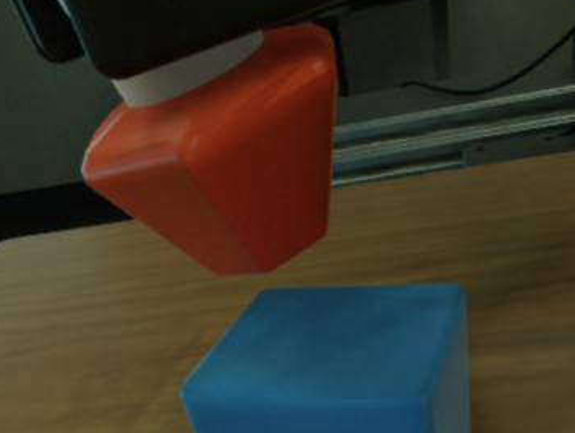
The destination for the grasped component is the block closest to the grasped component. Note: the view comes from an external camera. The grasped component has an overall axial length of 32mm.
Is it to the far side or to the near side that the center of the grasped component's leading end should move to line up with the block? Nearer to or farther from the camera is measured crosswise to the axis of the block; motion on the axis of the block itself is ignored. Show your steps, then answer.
Lower end at [272, 241], block at [327, 329]
Gap along the axis ≈ 11.1 mm
Pushed straight on, it lands at [293, 330]
Its miss has a component of 5.9 px to the far side
Scale that way ≈ 3.49 px/mm
Offset = 5.9 / 3.49 = 1.7 mm
So: near side

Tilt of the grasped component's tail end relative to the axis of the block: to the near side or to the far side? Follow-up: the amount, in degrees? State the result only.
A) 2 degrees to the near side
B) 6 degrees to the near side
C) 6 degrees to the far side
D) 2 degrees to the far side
B

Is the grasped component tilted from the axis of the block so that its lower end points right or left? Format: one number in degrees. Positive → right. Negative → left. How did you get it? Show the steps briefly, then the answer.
Lower end at [272, 241]
10 mm back along its center line: [232, 153]
If it were straight, that would be at [250, 144]
The difference has a component of 19.0 px left
At about 9.6 px/mm, that's 19.0 / 9.6 = 2.0 mm
Its tail end leans asin(2.0 / 10) = 12° that way, so its lower end points right
So: 12

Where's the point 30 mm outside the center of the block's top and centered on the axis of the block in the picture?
[270, 34]

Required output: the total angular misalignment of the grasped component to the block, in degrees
13 degrees
